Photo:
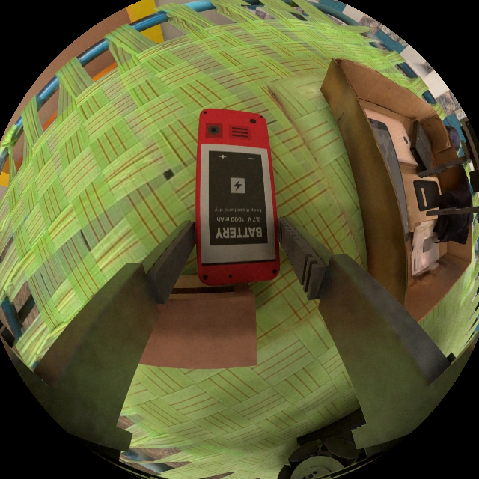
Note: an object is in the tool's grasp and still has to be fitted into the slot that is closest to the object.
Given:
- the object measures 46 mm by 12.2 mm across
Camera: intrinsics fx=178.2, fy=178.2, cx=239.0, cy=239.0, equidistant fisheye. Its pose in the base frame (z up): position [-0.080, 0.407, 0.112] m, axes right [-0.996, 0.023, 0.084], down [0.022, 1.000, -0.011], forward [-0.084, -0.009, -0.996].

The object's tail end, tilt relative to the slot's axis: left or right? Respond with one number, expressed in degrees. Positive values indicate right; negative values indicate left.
1

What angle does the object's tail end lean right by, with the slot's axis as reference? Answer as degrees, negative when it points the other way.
1

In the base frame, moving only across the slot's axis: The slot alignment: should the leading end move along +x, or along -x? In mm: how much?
+x, 26 mm

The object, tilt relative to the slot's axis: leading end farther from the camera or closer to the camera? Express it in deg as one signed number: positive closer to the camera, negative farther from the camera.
3

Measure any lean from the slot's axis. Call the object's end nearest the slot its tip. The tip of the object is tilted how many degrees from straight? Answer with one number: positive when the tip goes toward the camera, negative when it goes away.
+3°

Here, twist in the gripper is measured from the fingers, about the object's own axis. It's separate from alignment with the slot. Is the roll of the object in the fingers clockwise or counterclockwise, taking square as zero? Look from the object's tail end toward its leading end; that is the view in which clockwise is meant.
counterclockwise

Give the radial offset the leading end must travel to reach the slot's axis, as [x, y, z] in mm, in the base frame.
[26.3, 0.9, -0.2]

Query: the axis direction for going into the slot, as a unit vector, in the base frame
[-0.03, 1.00, 0.00]

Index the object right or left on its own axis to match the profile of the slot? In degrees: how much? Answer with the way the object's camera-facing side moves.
left, 9 degrees

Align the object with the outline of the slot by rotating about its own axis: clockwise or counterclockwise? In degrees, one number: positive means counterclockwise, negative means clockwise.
-9
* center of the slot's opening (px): (193, 290)
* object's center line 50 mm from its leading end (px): (235, 194)
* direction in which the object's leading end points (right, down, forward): [0.04, 1.00, -0.06]
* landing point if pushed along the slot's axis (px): (239, 288)
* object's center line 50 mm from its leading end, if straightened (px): (234, 193)
